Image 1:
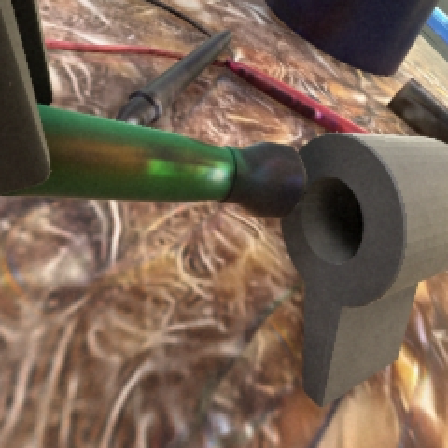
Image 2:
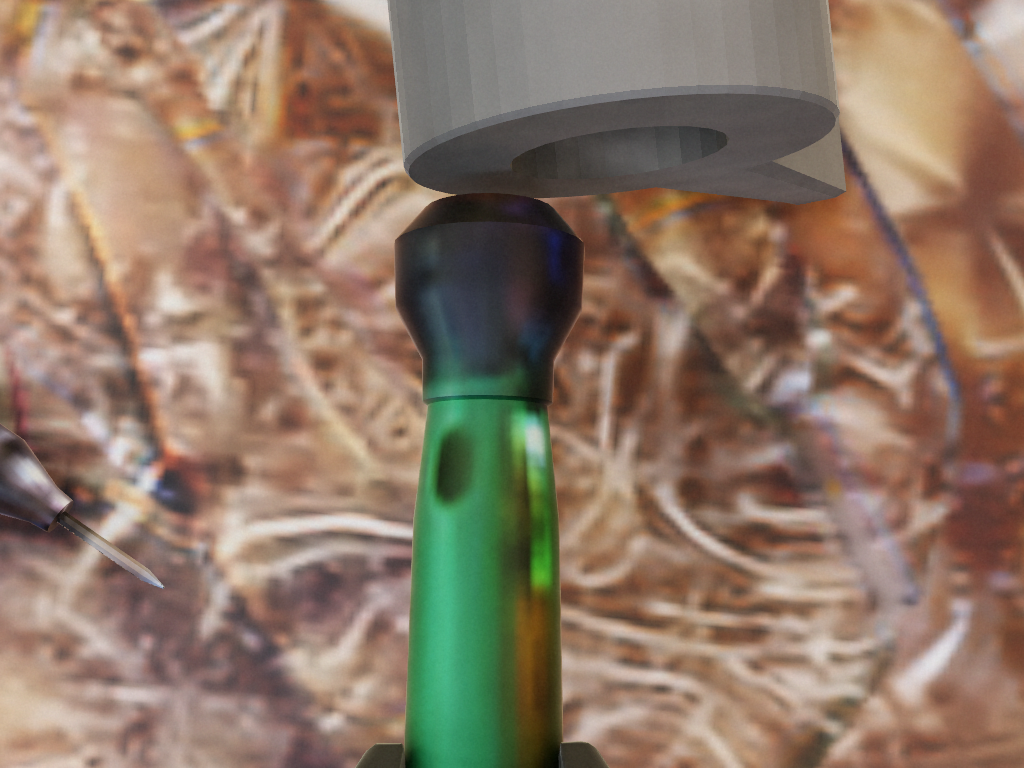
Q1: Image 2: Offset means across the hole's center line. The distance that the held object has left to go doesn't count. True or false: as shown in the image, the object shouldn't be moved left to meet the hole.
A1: True
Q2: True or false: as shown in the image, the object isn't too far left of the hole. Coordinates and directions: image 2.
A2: False
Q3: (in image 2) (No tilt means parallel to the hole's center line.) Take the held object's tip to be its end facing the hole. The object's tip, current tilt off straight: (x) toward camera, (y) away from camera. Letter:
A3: y
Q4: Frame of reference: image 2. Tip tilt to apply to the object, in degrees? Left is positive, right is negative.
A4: +6°
